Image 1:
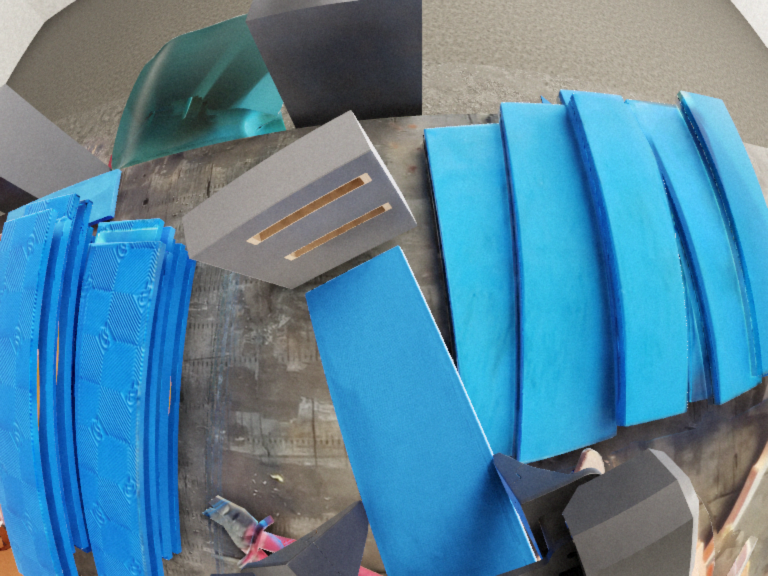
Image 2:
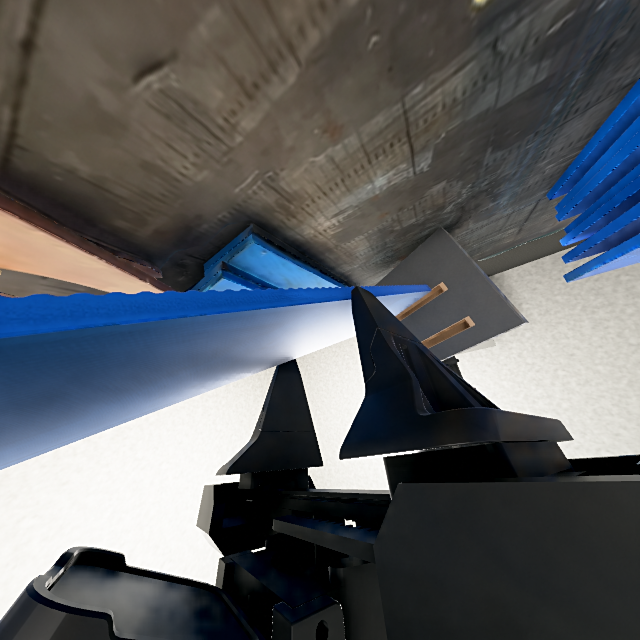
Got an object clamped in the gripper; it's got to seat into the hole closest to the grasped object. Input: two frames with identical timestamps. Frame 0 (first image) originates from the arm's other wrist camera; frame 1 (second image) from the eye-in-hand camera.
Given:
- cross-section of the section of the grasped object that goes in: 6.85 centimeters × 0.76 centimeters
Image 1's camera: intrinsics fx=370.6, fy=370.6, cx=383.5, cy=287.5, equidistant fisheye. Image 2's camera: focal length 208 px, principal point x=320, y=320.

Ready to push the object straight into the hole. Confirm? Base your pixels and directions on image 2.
No. Tilt the object's rear end 7.9° toward the top of the picture and 7.2° away from the viewer, pivoting on its leading end. Move the object 1.9 mm toward the top of the picture. Then push it straight in.
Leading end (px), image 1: x=352, y=270
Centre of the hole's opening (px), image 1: x=336, y=232
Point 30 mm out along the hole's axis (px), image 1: x=352, y=272
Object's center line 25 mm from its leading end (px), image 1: x=364, y=305
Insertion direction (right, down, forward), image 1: [-0.38, -0.90, 0.24]
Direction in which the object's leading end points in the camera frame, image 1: [-0.32, -0.85, 0.41]
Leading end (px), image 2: x=402, y=307
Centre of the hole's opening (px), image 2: x=414, y=306
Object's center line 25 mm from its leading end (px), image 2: x=392, y=309
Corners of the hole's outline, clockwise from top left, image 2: x=389, y=319, x=439, y=284, x=444, y=291, x=393, y=325
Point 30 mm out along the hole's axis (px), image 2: x=401, y=305
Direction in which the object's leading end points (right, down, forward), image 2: [0.68, -0.15, 0.72]
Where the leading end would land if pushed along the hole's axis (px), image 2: x=414, y=308
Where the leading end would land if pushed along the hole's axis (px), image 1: x=336, y=231
